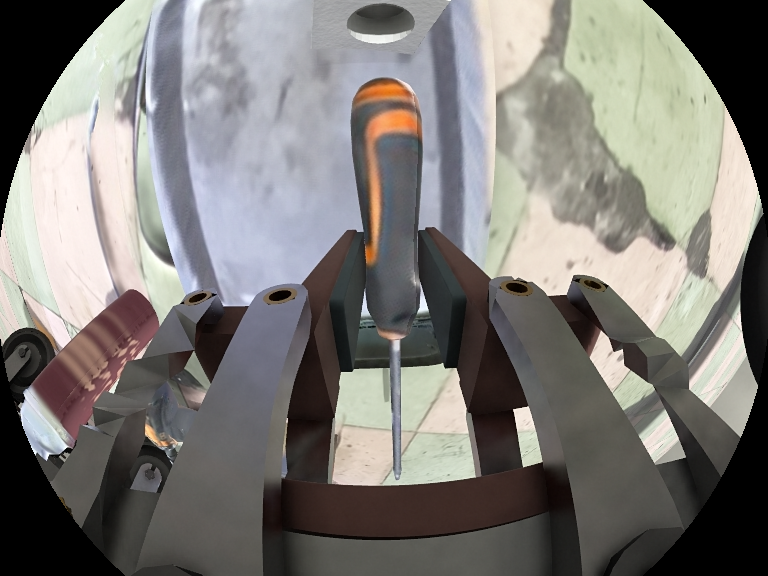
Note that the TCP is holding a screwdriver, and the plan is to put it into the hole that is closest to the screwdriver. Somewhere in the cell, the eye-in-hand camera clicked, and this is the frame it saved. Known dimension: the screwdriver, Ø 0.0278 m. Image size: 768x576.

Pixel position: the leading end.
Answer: [384, 81]

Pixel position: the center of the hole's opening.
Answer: [380, 24]

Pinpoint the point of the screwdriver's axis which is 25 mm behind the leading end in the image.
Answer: [386, 136]

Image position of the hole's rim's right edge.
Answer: [414, 24]

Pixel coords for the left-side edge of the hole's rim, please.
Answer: [346, 28]

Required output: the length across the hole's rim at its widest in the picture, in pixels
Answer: 69

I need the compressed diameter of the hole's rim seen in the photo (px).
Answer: 40

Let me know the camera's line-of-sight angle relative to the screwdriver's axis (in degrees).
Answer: 64

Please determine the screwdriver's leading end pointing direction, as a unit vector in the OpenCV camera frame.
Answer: [-0.04, -0.95, -0.32]

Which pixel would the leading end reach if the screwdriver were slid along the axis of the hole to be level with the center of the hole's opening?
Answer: [380, 25]

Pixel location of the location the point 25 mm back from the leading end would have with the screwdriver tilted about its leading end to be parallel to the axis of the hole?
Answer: [387, 134]

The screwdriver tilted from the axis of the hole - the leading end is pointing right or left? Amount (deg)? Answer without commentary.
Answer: 1° right

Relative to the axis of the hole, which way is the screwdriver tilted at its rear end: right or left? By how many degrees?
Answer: 1° left

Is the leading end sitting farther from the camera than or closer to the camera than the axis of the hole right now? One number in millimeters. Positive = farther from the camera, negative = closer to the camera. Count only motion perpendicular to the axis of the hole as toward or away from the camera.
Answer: 0.6

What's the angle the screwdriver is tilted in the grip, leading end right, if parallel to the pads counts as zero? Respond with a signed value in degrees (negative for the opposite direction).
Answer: 0

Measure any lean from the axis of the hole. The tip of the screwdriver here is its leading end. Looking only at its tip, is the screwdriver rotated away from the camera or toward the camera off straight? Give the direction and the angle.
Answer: Toward the camera, 6°

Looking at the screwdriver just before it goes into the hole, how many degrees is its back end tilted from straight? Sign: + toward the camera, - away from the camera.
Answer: -6°

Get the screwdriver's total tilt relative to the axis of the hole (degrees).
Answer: 6
